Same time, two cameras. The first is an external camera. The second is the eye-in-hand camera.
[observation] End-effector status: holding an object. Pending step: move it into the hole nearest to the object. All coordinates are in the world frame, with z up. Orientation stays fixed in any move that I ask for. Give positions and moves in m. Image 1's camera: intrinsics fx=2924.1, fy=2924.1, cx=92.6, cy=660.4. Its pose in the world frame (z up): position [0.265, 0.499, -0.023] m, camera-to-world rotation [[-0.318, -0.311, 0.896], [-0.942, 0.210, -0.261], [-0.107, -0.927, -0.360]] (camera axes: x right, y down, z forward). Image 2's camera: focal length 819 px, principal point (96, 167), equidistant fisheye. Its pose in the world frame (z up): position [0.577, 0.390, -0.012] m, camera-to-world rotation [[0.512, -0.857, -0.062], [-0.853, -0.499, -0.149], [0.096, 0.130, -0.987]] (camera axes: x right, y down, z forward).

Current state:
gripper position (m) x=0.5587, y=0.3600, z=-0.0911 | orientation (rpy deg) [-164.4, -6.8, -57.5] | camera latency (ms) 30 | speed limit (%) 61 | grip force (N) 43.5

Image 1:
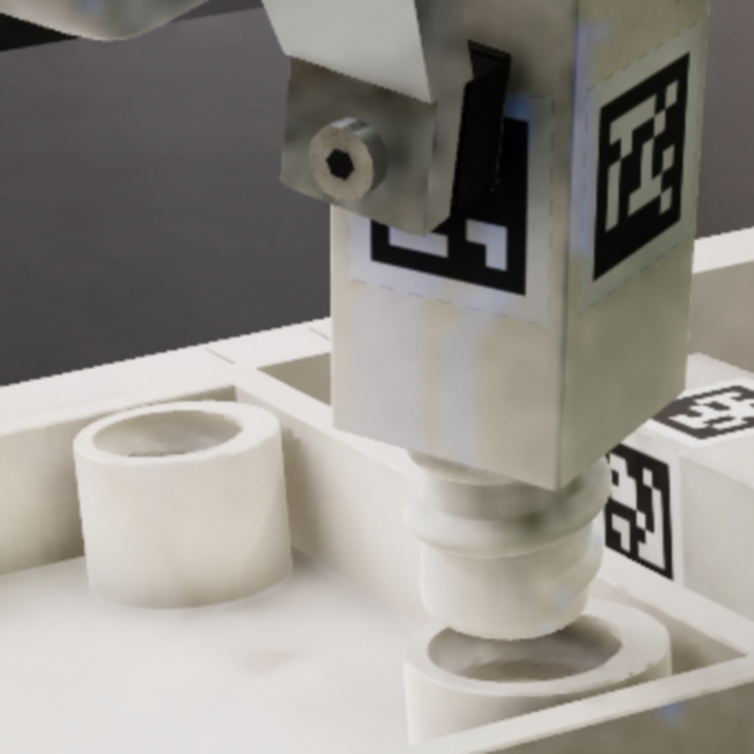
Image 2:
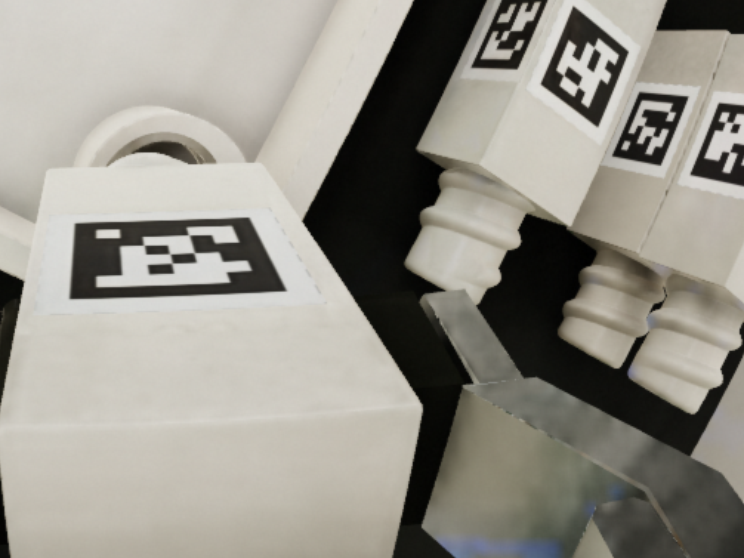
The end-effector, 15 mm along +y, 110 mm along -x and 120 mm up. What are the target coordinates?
x=0.4487, y=0.3750, z=0.0289
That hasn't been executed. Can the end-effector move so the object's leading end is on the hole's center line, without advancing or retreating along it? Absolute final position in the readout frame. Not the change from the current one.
x=0.5613, y=0.3564, z=-0.0911
